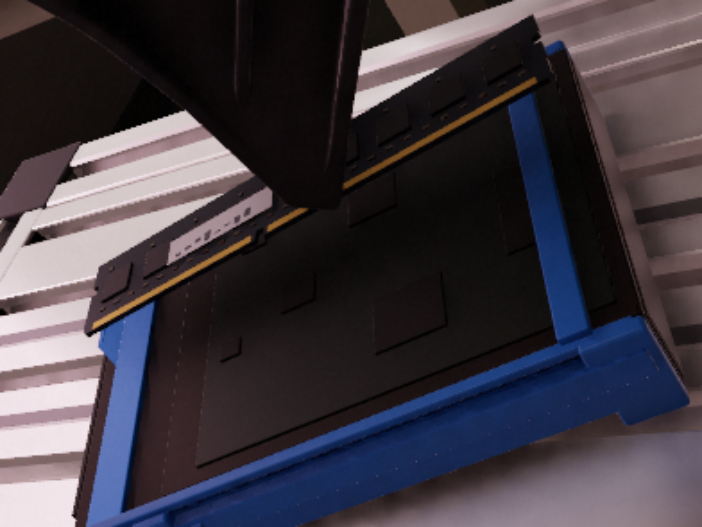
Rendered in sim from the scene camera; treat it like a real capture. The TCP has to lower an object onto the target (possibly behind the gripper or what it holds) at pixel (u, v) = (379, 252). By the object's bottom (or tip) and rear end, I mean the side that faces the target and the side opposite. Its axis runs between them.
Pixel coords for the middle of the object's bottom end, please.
(301, 190)
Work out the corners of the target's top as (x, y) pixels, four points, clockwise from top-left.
(219, 210), (547, 46), (620, 315), (189, 483)
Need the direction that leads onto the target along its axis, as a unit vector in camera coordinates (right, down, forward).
[0.56, 0.64, 0.53]
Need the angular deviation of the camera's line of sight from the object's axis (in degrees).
63
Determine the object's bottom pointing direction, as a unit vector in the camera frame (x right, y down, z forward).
[0.59, 0.65, 0.48]
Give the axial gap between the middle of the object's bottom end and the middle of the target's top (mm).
19.2
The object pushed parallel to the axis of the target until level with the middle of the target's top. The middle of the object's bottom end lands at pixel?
(340, 241)
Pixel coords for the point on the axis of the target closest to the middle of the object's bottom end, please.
(339, 199)
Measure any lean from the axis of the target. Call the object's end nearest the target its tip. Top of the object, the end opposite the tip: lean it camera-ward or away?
Camera-ward
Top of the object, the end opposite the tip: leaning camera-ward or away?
Away
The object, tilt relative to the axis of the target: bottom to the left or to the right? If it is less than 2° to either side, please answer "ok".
ok
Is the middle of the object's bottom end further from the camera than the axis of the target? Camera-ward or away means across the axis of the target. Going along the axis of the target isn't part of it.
Yes
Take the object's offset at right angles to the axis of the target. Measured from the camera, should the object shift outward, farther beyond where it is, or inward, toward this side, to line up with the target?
Inward
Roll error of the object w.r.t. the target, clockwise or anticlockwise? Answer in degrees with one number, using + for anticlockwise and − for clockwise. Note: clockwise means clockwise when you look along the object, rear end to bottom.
2
